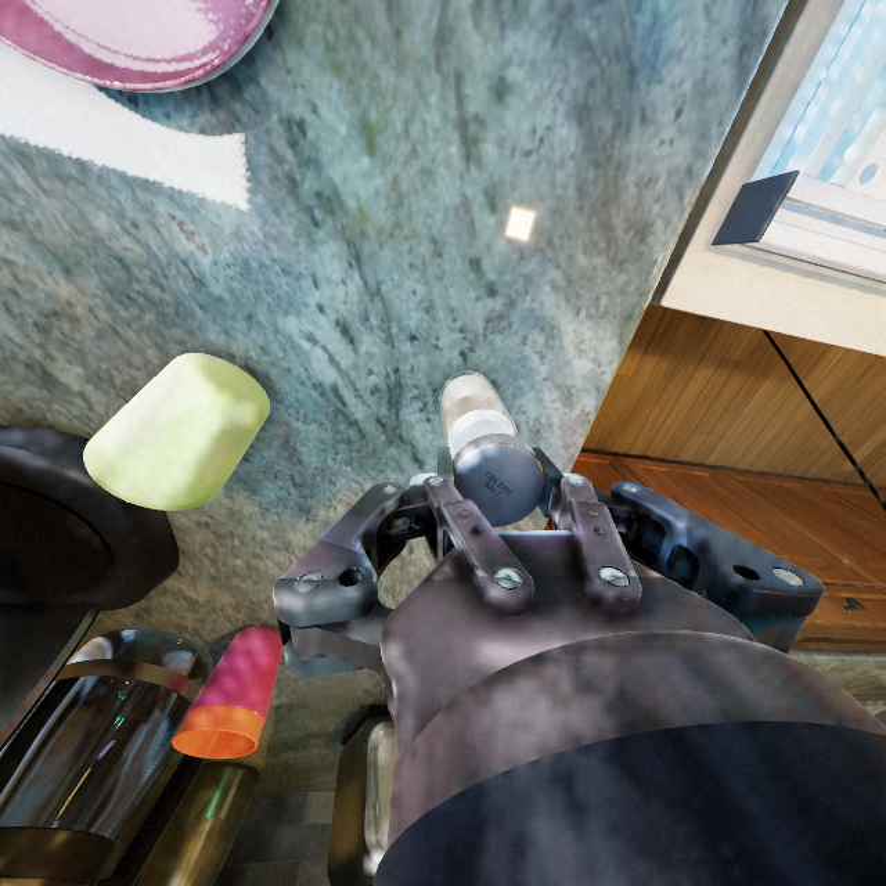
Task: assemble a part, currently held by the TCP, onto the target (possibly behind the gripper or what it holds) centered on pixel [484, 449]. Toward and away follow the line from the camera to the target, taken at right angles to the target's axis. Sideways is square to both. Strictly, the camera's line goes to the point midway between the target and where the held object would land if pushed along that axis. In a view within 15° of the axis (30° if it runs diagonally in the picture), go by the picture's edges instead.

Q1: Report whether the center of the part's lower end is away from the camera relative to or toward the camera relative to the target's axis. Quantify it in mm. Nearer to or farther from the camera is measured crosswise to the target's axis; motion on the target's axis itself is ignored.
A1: 0.4 mm away
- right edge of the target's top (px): x=518, y=438
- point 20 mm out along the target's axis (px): x=491, y=469
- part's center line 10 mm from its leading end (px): x=496, y=483
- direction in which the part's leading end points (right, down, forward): [-0.01, -0.35, 0.94]

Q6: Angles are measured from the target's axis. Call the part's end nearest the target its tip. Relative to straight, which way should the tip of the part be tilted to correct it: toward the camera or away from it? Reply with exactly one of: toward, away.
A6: toward

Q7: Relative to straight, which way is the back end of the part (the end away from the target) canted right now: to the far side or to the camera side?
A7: Camera side
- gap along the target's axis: 23.5 mm
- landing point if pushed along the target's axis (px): x=484, y=450
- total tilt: 10°
